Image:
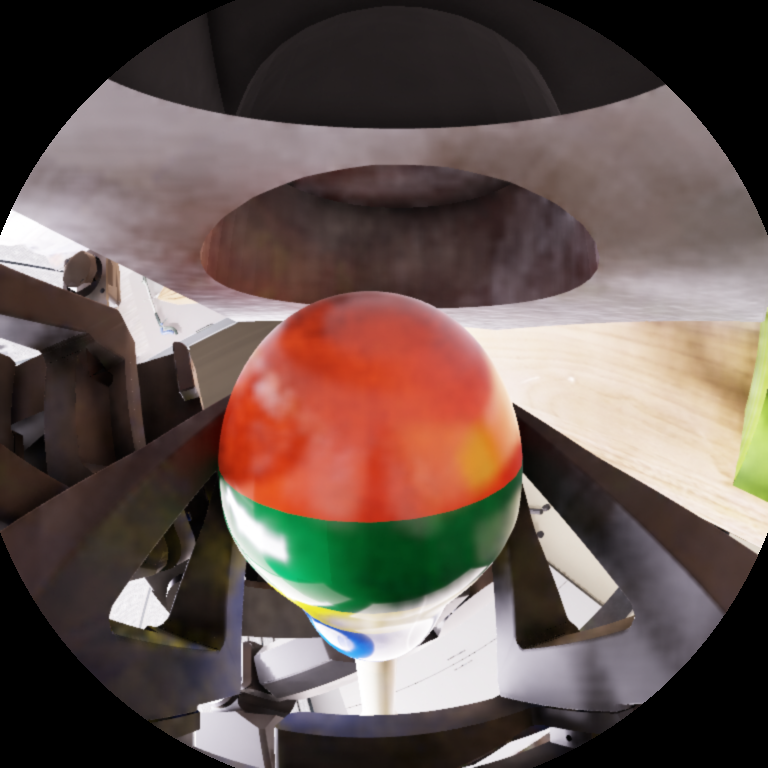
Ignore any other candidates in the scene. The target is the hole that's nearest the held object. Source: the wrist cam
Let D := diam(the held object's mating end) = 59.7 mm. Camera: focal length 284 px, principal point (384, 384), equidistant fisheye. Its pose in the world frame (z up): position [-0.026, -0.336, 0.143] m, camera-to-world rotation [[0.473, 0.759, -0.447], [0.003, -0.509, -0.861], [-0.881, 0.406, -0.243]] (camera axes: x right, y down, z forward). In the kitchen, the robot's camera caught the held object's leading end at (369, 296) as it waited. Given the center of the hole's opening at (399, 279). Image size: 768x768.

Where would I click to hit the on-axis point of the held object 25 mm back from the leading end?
(369, 422)
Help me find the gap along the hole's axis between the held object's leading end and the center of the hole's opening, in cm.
0.1
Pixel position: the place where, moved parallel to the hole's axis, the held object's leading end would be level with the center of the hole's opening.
(369, 289)
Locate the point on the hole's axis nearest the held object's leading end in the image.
(399, 287)
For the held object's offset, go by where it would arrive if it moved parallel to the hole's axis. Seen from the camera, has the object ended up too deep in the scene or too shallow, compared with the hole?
Too deep
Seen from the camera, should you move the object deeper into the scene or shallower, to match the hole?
Shallower
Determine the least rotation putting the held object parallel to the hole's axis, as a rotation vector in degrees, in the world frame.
[0, -1, -2]
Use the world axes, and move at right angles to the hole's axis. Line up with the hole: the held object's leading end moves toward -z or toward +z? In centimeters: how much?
0.3 cm -z
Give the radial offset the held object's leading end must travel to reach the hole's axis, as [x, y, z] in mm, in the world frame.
[6.5, 6.0, -2.6]
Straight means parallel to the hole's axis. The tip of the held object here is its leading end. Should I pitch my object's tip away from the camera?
No.
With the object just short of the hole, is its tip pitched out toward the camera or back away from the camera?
Back away from the camera
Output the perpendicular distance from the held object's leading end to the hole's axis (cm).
0.9
